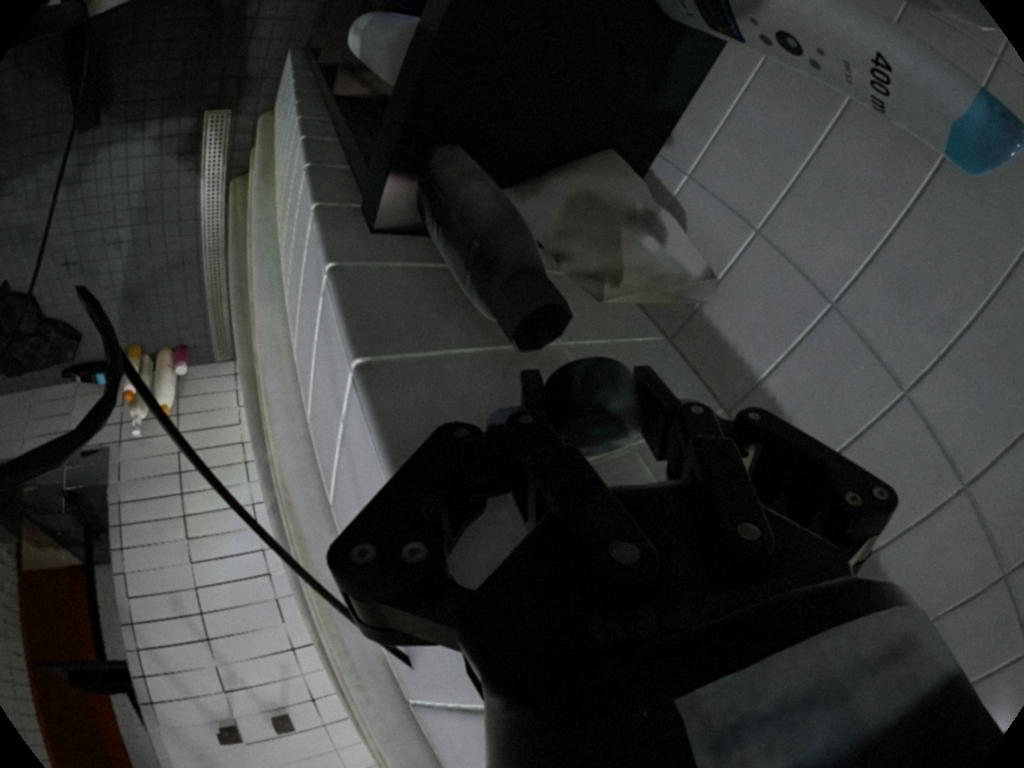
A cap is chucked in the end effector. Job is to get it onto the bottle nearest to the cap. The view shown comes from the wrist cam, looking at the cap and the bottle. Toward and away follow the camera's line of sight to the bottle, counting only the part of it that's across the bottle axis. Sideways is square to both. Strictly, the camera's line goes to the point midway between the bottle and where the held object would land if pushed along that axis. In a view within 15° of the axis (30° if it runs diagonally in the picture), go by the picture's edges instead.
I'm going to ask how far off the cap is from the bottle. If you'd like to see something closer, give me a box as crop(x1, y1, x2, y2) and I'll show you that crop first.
crop(480, 260, 710, 490)
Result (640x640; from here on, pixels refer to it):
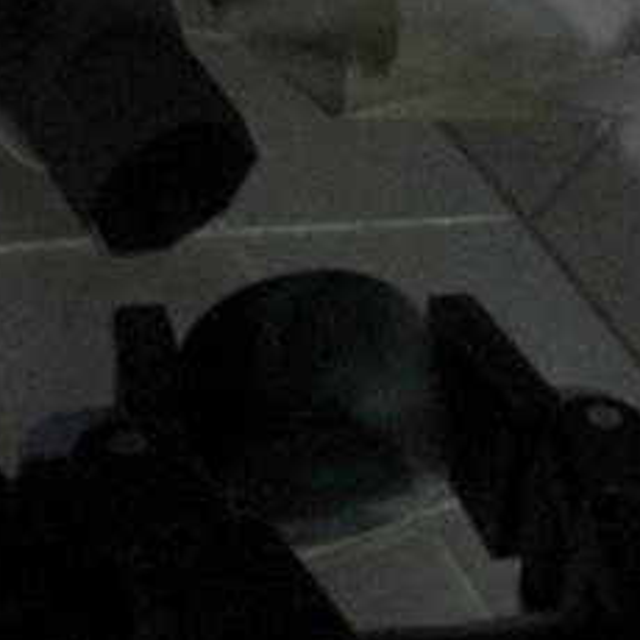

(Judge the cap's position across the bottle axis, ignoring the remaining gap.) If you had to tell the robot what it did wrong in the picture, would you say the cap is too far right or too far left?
I'd say it's too far right.

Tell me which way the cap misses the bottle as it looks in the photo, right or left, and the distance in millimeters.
Right, 2.2 millimeters

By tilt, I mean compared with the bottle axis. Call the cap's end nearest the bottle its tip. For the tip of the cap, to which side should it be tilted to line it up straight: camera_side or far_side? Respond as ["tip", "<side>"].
["tip", "camera_side"]

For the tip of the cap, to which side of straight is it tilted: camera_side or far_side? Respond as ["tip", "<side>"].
["tip", "far_side"]

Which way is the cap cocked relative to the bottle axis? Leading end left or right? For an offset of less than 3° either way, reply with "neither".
right

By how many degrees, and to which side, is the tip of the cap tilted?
20° to the right
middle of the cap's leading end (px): (300, 343)
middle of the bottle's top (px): (173, 188)
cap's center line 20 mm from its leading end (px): (322, 467)
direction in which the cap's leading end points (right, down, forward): [-0.05, -0.81, 0.58]
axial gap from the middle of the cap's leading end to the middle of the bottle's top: 32.7 mm
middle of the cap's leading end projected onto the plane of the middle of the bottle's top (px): (186, 182)
